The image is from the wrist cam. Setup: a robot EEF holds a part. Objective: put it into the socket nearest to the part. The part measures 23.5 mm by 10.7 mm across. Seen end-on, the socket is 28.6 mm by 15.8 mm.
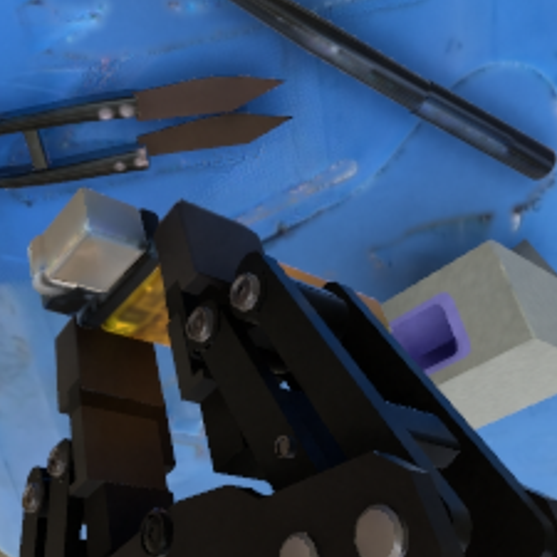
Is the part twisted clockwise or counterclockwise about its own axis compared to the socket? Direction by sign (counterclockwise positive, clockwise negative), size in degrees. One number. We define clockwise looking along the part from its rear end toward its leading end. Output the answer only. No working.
6.3
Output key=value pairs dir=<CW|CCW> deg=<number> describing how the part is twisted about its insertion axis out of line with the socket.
dir=CCW deg=6.3
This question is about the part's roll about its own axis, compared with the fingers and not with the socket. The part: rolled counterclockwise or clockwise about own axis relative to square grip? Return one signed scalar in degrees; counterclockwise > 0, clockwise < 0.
-1.7
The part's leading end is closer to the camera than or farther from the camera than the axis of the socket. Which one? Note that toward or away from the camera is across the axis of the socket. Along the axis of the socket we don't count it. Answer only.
Closer
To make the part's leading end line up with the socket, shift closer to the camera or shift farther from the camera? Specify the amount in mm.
Farther, 9.2 mm
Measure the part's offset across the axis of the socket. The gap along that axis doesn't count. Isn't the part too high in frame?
No
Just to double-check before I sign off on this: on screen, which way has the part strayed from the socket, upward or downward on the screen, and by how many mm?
Downward, 2.9 mm
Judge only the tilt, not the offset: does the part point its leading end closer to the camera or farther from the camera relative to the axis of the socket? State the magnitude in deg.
Closer, 1.5°
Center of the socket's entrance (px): (406, 349)
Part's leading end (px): (351, 343)
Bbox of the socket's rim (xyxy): [358, 300, 460, 396]
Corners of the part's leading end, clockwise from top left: (311, 351), (379, 298), (397, 334), (324, 387)
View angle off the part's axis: 39.9°
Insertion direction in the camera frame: [0.72, 0.25, 0.65]
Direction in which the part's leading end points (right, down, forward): [0.74, 0.25, 0.63]
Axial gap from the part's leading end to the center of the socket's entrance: 35.3 mm
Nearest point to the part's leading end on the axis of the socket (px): (327, 322)
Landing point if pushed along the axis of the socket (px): (431, 368)
